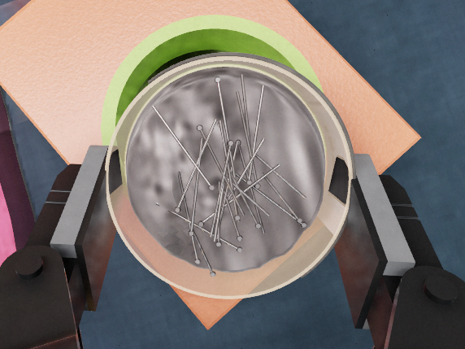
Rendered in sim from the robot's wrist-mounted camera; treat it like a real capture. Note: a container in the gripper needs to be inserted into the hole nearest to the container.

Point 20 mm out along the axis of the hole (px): (216, 111)
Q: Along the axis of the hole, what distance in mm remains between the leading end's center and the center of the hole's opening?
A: Can't tell exactly from nearly end-on: roughly 6 to 21 mm. A look from the side would settle it.
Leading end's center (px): (223, 165)
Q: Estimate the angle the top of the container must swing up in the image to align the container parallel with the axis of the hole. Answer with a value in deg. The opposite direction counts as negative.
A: +13.2
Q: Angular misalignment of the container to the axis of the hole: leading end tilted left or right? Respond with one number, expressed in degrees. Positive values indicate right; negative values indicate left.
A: +2.3
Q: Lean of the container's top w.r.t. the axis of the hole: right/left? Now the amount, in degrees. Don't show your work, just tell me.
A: 2.3 degrees left
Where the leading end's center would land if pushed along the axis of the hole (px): (221, 168)
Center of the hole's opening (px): (213, 124)
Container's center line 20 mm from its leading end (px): (225, 177)
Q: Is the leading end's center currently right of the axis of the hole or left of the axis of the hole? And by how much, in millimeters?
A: 2.4 mm right
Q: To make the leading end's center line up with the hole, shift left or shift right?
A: Left
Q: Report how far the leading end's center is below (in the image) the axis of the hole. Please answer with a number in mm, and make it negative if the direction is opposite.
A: +13.7
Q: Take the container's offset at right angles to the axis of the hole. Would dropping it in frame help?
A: No
